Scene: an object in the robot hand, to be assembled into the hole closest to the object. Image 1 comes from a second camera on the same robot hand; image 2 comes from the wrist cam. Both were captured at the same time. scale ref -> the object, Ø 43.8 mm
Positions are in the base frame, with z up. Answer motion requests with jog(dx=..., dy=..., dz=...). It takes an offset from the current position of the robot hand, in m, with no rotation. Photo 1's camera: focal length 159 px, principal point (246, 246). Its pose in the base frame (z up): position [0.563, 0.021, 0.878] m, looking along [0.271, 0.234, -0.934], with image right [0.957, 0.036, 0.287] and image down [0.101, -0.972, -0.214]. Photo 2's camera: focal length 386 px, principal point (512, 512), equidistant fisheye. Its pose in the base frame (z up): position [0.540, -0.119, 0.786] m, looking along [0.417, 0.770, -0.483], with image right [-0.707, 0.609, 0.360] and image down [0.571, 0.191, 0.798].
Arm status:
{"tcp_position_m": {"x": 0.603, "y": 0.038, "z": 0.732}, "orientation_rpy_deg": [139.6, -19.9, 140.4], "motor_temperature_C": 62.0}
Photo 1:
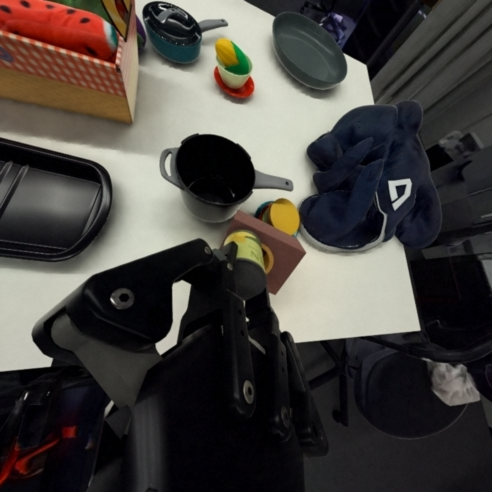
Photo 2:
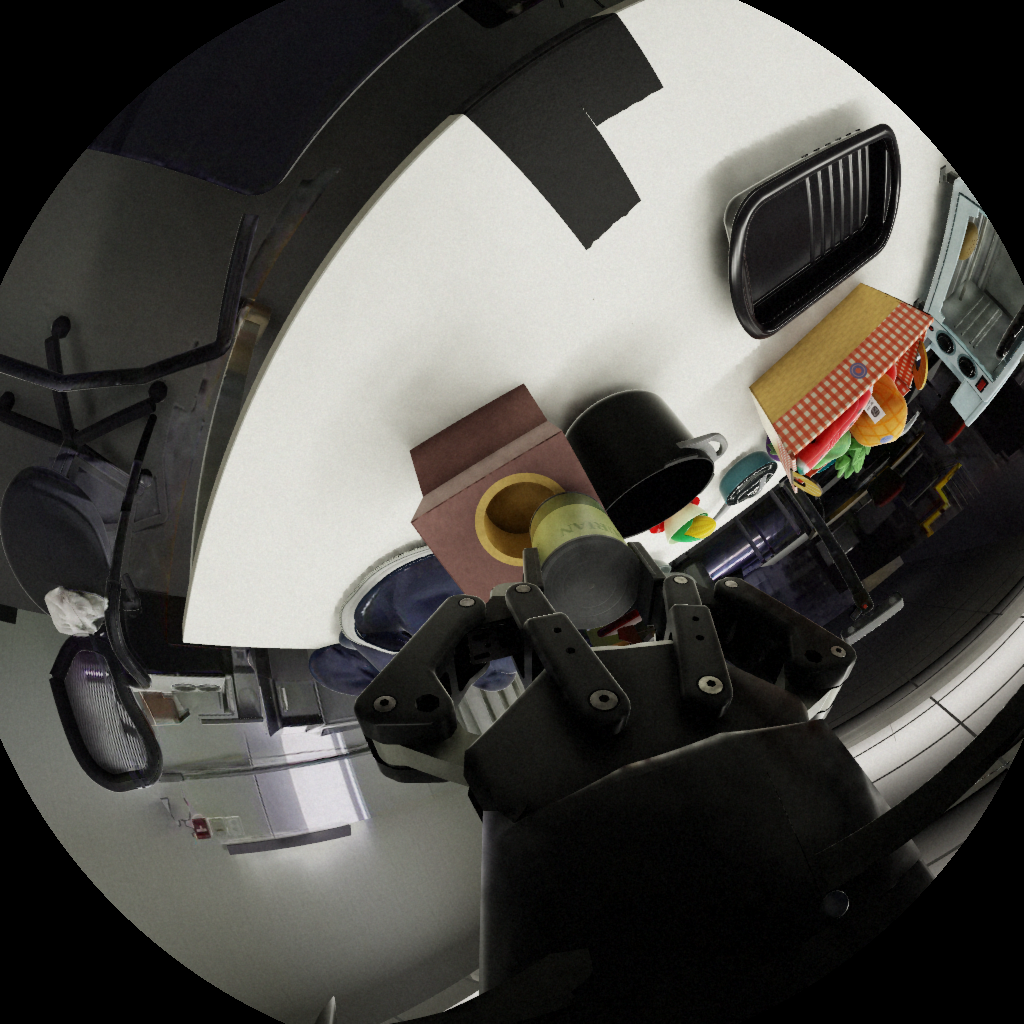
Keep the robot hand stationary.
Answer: jog(dx=0.000, dy=0.000, dz=0.000)
